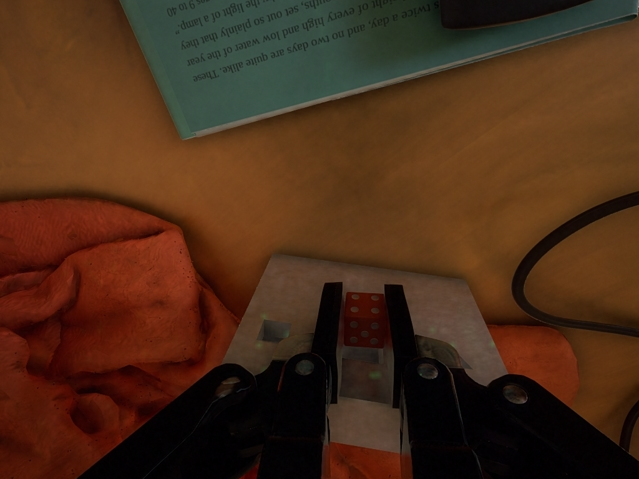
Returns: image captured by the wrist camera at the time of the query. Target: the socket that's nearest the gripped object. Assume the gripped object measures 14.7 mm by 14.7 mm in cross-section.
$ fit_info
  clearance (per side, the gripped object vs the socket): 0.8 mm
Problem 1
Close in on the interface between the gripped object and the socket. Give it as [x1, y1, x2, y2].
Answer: [330, 290, 430, 390]
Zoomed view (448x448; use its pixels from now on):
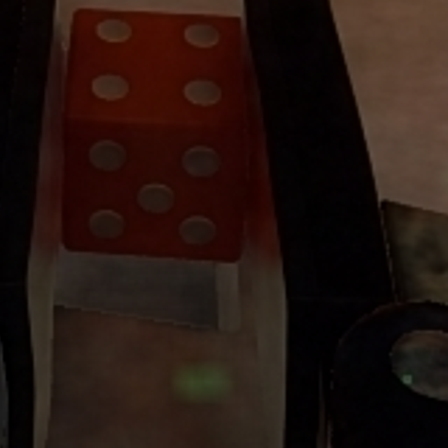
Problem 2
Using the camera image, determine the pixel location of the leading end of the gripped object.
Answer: x=152, y=198
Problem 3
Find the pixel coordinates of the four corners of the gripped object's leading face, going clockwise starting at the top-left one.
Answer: x=72, y=134, x=237, y=145, x=242, y=268, x=61, y=255
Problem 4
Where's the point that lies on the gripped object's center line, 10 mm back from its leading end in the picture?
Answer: x=155, y=107
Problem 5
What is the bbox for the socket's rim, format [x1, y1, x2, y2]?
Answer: [42, 166, 241, 334]
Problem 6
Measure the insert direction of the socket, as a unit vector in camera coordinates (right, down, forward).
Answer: [-0.09, 0.88, 0.48]
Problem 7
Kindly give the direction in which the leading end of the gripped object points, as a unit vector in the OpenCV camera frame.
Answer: [0.04, 0.88, 0.47]
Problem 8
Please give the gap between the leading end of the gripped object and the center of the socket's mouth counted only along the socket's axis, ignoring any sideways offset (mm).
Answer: 4.0 mm
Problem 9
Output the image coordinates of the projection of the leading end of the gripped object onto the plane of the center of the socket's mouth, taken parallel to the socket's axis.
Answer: x=145, y=231
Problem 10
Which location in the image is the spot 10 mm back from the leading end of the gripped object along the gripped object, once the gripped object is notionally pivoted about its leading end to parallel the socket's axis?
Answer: x=171, y=108
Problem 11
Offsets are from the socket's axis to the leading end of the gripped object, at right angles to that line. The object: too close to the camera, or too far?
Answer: Too far
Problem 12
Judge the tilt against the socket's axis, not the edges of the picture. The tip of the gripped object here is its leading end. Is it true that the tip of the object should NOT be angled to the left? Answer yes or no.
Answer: no
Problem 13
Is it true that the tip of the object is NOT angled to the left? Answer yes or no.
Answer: yes
